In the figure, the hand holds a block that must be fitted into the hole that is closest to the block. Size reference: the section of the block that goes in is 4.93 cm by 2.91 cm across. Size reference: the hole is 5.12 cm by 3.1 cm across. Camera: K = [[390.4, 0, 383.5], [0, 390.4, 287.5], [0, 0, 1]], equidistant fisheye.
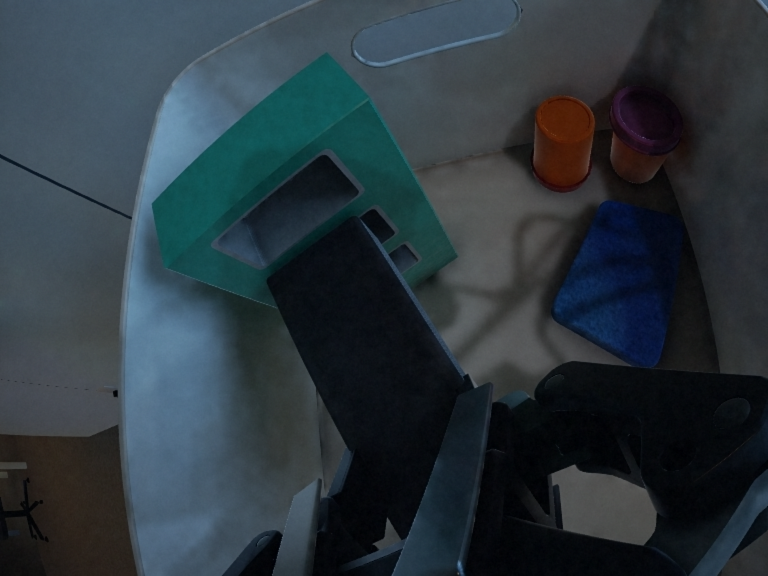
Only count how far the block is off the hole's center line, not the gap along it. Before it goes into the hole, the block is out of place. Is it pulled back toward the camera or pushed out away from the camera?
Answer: Pulled back

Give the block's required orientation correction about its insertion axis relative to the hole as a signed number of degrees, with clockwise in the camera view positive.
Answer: -2°

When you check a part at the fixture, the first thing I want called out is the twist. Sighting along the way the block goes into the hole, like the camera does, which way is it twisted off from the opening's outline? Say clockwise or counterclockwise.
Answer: clockwise

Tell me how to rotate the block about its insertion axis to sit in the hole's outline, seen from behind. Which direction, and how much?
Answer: Counterclockwise, 2 degrees

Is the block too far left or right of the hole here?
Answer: left

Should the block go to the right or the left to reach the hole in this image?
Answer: The right
